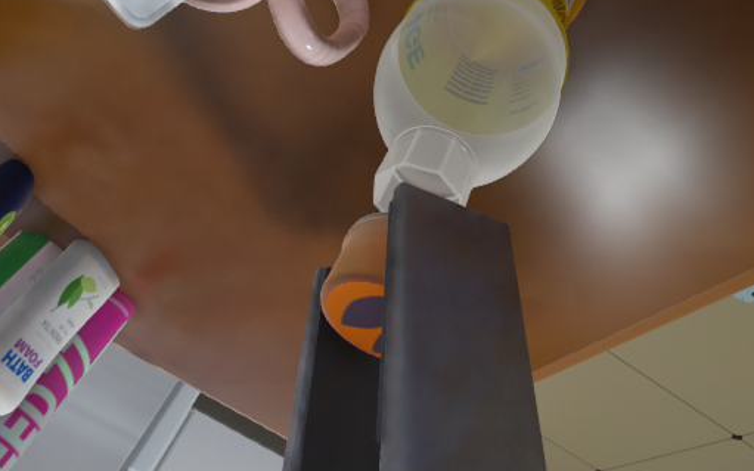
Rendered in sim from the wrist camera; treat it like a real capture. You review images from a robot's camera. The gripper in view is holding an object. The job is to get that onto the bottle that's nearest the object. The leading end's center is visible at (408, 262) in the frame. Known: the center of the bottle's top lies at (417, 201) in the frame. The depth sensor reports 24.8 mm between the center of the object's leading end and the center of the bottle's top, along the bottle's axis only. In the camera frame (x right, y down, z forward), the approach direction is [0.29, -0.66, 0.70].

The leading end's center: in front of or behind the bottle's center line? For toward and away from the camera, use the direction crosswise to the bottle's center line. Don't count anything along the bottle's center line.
in front

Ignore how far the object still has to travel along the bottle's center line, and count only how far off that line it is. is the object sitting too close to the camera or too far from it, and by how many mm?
too close to the camera, 3 mm

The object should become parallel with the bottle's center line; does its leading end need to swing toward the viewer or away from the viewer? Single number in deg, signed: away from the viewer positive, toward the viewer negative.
0
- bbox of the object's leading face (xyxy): [346, 210, 473, 307]
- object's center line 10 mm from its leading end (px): (395, 291)
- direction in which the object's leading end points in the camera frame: [0.33, -0.64, 0.70]
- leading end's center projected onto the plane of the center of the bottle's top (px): (432, 199)
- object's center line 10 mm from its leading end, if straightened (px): (396, 292)
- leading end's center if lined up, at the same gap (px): (391, 263)
